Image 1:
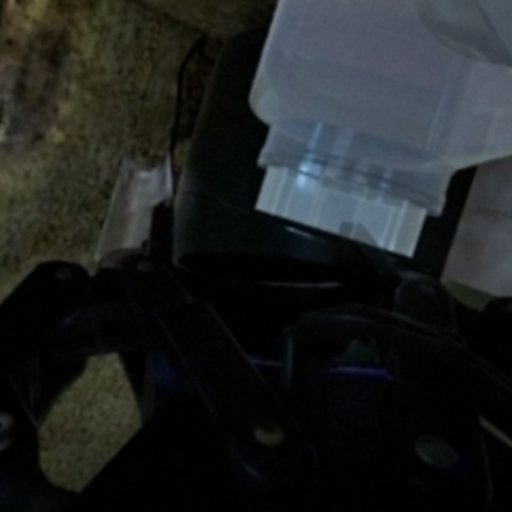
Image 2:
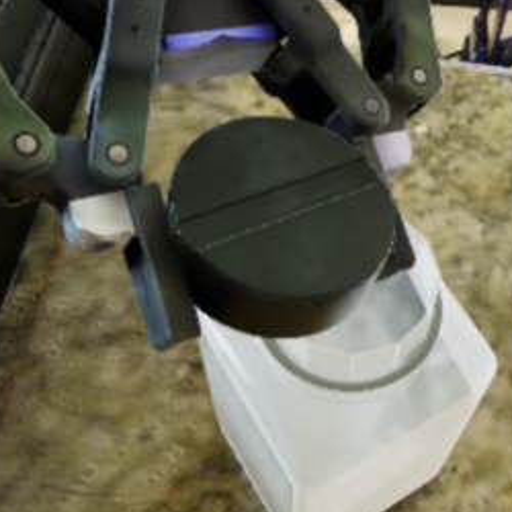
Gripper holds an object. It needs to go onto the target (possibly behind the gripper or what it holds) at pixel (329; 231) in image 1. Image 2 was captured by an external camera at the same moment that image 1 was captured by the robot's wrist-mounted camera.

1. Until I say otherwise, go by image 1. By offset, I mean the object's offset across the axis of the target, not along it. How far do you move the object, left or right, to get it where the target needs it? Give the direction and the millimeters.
16.2 mm right
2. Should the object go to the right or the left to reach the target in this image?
The right
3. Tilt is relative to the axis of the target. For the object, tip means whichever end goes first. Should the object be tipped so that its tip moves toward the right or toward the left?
Its tip should move toward the right.
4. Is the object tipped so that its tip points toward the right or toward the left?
Its tip points toward the left.
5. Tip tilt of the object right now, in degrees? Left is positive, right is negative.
+13°
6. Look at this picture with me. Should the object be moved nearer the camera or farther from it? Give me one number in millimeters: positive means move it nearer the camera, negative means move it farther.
-14.7 mm
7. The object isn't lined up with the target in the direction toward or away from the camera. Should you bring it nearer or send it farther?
Farther
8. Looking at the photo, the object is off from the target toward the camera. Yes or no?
Yes
